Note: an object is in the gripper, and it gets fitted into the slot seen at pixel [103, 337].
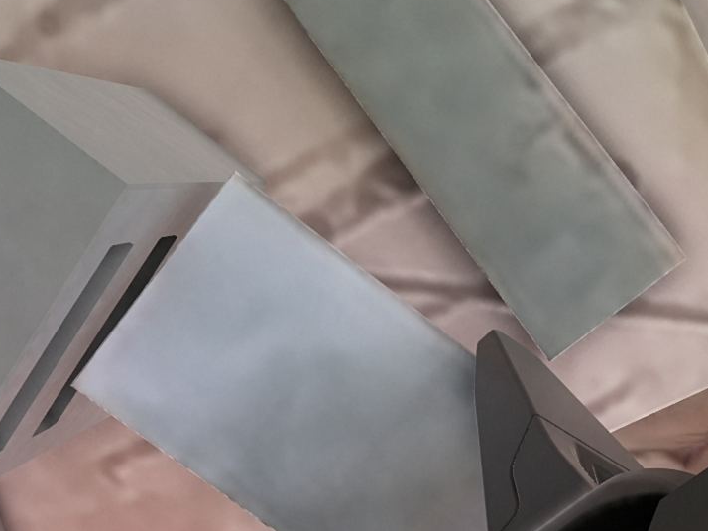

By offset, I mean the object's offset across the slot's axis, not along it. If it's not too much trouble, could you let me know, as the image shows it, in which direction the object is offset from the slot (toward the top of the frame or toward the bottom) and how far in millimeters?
Toward the top of the frame, 13.9 mm
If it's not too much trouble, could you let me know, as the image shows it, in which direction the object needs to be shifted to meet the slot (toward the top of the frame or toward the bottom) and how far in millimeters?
Toward the bottom of the frame, 13.9 mm
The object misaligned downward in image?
No
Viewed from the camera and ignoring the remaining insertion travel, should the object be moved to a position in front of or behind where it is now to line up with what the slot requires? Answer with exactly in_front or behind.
behind
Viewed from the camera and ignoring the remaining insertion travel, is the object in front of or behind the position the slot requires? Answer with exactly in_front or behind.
in_front
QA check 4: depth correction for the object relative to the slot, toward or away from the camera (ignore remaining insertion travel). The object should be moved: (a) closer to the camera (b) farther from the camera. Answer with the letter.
b
